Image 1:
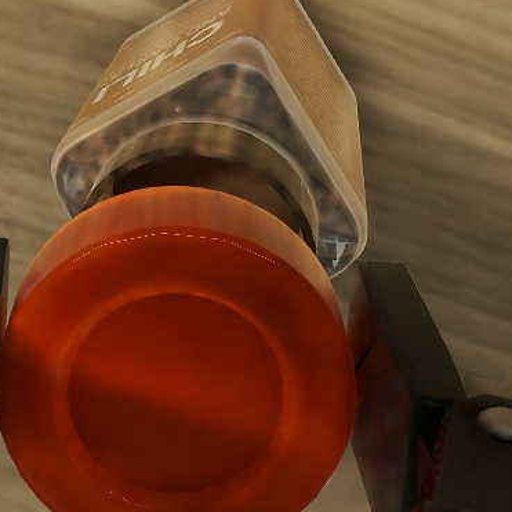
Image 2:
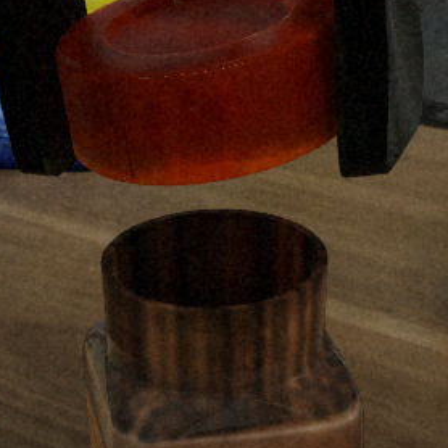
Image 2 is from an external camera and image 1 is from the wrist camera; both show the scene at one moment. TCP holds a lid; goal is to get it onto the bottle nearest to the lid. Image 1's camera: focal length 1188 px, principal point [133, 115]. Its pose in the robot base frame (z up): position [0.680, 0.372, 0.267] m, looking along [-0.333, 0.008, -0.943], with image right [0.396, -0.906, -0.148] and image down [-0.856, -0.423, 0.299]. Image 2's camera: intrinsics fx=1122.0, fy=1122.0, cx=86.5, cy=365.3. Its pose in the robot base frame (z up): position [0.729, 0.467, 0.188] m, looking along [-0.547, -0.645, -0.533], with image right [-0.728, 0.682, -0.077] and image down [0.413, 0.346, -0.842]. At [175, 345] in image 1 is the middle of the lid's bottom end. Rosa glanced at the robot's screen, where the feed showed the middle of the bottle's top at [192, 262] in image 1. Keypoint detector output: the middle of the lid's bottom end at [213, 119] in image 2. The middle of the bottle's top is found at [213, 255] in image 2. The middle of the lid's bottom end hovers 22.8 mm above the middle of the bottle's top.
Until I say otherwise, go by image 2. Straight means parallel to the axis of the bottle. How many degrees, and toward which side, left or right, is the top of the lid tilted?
7 degrees, left
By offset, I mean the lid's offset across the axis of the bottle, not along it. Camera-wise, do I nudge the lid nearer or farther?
nearer
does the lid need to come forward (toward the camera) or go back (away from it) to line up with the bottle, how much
forward, 1.7 mm
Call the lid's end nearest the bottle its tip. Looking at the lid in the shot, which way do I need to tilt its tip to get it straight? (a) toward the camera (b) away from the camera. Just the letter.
a
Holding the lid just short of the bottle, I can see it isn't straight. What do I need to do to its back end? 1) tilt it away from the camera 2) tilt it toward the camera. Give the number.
1
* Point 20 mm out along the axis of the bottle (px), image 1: [177, 323]
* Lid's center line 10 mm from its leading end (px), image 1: [174, 378]
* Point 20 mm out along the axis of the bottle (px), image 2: [210, 140]
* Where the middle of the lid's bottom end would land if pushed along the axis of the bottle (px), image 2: [216, 251]
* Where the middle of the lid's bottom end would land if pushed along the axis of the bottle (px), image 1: [192, 272]
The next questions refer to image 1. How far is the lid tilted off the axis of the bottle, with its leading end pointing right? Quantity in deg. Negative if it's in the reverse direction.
-5
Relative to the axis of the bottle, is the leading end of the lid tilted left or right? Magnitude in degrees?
Left, 5°
